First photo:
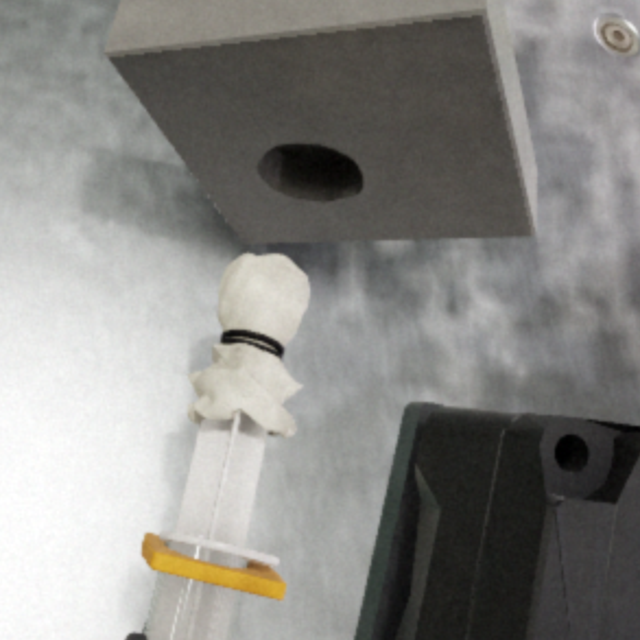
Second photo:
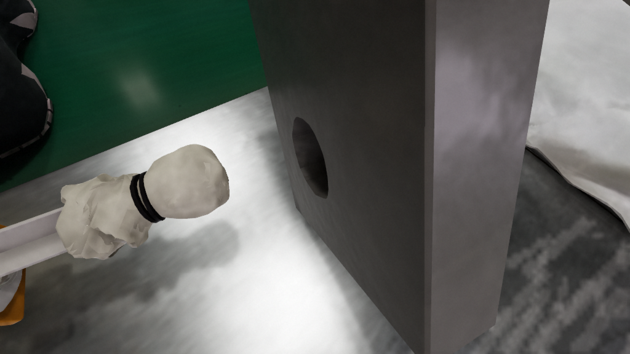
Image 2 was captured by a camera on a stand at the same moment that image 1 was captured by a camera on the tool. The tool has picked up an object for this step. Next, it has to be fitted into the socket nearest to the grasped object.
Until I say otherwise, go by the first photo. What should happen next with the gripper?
Tilt the object's rear end 3° right and 7° toward the camera, pivoting on its leading end. Shift the object 5.1 mm right. Then guide it straight in.
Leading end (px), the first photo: (273, 259)
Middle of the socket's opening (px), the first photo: (310, 174)
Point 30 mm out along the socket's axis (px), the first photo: (292, 292)
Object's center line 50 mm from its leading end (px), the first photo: (221, 495)
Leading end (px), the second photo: (225, 171)
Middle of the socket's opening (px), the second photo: (308, 159)
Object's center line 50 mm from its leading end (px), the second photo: (27, 245)
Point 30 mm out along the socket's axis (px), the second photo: (205, 193)
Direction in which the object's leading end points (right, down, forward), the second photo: [0.91, -0.37, 0.19]
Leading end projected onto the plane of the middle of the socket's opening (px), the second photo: (301, 147)
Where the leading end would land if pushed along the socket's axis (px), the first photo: (289, 169)
